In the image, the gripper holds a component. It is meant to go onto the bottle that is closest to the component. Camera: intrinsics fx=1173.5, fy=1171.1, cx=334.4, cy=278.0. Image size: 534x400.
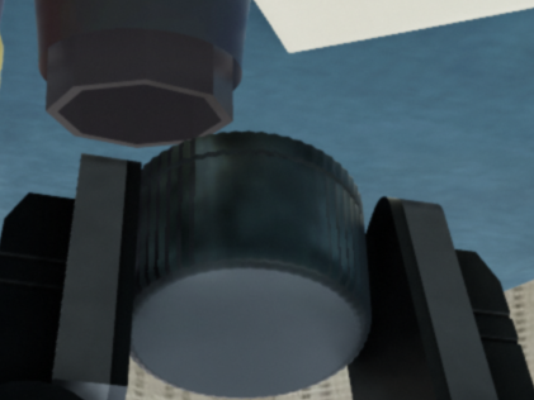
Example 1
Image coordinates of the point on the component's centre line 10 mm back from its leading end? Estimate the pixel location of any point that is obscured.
(244, 277)

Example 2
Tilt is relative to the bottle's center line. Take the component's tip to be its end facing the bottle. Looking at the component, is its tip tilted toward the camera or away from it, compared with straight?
away

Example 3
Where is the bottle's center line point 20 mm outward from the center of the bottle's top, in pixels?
(135, 261)

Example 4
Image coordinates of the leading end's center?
(243, 213)

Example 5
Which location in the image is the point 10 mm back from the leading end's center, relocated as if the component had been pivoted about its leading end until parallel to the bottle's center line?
(243, 291)

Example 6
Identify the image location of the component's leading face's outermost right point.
(361, 216)

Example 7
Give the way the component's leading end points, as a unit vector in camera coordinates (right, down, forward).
[-0.06, -0.79, 0.61]

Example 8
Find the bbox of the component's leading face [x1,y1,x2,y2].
[123, 129, 362, 285]

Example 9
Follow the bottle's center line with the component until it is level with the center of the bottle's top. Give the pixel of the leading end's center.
(243, 98)

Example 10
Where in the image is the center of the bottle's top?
(139, 116)

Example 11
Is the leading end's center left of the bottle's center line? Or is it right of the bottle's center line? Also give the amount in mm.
13.5 mm right

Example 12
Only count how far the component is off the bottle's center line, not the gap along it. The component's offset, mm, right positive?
13.5 mm

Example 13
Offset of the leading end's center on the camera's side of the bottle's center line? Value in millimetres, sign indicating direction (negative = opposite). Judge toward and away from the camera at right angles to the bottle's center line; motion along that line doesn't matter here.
+7.6

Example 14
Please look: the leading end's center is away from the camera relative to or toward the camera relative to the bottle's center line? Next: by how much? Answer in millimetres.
7.6 mm toward
